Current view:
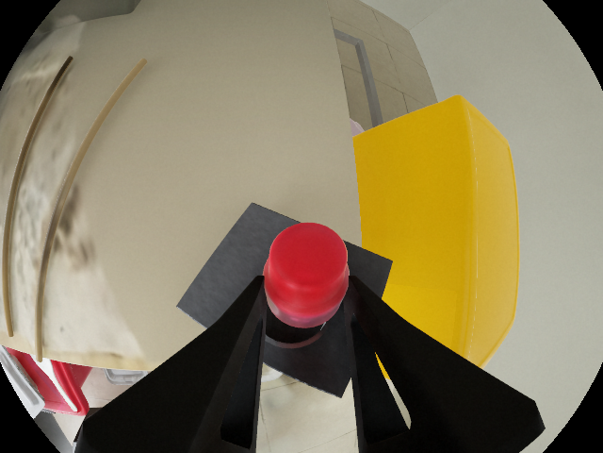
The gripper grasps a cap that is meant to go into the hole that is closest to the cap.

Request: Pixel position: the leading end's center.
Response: (304, 290)

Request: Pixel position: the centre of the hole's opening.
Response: (291, 303)

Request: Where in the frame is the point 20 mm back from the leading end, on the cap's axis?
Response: (306, 266)

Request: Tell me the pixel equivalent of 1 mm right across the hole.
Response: 2.2

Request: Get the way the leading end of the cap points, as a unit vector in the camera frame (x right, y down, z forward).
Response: [-0.03, 0.68, 0.74]

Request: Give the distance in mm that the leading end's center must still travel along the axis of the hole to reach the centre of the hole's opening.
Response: 4 mm

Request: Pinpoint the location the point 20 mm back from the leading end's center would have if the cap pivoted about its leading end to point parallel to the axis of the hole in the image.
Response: (306, 273)

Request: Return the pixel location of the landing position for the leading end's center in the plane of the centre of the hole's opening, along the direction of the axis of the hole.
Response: (304, 293)

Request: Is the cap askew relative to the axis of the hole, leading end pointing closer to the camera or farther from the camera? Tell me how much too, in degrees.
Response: 8° closer

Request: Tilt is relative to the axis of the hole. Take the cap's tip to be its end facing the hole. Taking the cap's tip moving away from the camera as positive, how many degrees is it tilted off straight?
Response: -8°

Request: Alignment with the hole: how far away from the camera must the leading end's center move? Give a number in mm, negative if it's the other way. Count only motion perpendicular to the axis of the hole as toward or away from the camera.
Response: -5

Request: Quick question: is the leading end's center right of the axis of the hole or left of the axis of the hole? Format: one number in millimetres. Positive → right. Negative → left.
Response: 6

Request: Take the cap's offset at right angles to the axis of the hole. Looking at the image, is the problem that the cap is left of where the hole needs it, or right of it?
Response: It's right of it.

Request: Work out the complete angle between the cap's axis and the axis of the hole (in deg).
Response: 8
